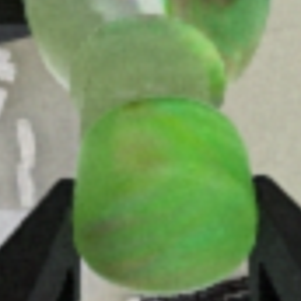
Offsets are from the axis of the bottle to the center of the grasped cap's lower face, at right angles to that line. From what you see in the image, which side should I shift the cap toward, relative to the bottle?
The left

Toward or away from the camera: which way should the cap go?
Toward the camera

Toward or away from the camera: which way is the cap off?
Away from the camera

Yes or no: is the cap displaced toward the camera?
No
